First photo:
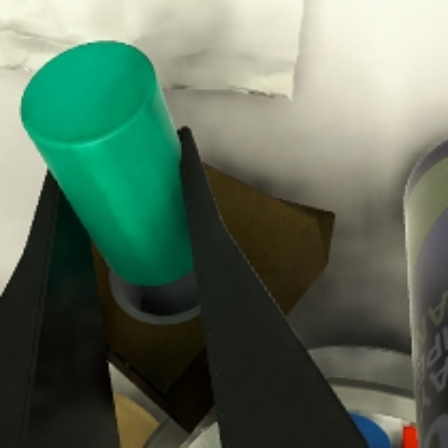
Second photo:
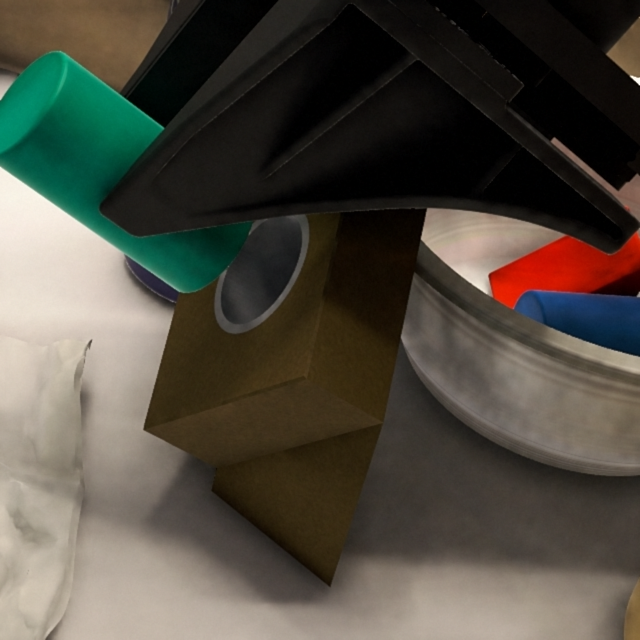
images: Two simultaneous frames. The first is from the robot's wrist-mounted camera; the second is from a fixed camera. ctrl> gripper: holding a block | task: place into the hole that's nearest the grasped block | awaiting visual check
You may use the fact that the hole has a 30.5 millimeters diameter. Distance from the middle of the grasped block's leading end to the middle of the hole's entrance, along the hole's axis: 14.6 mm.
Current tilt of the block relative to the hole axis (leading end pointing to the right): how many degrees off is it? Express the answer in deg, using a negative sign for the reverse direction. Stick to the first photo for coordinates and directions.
-1
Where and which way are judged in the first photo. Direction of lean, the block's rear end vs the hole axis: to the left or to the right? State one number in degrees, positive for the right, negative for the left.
1
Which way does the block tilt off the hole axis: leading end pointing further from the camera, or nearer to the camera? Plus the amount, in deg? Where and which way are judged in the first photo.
Further, 5°
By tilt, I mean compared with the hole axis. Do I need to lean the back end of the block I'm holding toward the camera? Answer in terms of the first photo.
No.
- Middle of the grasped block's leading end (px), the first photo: [154, 237]
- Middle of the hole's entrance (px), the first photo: [168, 267]
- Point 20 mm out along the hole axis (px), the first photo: [147, 226]
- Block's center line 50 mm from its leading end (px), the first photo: [98, 119]
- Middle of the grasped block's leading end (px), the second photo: [214, 242]
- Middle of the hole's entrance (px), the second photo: [260, 268]
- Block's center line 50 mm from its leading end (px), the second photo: [56, 127]
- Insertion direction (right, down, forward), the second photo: [0.73, 0.43, 0.52]
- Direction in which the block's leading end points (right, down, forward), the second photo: [0.70, 0.51, 0.50]
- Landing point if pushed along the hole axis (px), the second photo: [259, 268]
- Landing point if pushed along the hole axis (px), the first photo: [169, 265]
